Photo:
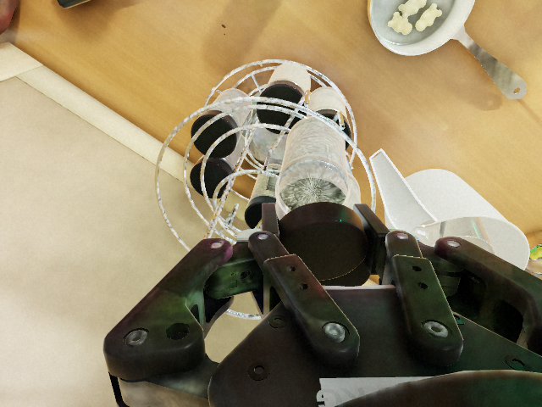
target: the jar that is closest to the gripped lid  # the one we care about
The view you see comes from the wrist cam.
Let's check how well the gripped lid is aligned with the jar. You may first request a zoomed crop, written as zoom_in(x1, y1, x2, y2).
zoom_in(250, 130, 420, 300)
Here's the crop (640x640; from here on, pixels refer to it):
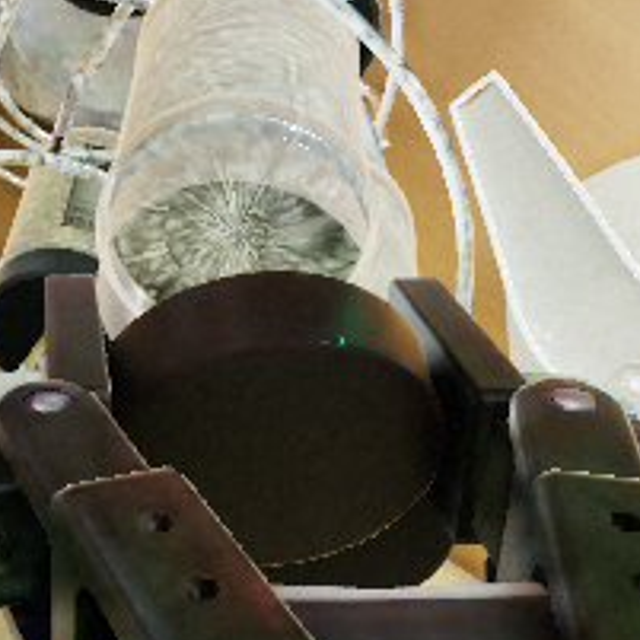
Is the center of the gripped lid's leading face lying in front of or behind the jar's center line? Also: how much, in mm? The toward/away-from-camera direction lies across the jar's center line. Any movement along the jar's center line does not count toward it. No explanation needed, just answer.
Behind, 4 mm
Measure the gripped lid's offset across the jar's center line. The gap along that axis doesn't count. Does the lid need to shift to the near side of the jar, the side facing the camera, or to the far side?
near
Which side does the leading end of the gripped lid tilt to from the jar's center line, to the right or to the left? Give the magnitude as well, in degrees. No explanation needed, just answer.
Left, 9°
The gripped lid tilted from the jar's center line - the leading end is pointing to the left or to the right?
Left
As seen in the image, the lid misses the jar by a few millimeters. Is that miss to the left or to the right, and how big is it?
To the right, 4 mm
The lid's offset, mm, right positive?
4 mm
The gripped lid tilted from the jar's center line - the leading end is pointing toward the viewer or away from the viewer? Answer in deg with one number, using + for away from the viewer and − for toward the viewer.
-7
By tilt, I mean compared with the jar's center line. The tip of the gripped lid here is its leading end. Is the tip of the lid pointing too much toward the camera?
Yes
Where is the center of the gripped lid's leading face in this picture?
[256, 393]
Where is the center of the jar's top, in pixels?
[235, 245]
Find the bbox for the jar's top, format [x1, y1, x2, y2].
[96, 118, 381, 356]
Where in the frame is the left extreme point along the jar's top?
[94, 239]
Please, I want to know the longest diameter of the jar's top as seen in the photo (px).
286 px
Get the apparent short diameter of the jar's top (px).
236 px
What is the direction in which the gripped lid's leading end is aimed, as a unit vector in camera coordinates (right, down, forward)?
[-0.03, -0.66, 0.75]
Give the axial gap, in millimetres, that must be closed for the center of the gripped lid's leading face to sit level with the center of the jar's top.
31 mm
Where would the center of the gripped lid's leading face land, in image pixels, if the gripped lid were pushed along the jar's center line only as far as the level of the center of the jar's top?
[259, 265]
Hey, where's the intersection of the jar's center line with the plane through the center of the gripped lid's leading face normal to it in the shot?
[228, 370]
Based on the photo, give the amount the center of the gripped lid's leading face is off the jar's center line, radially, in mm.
5 mm
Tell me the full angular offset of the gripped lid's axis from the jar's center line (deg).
12°
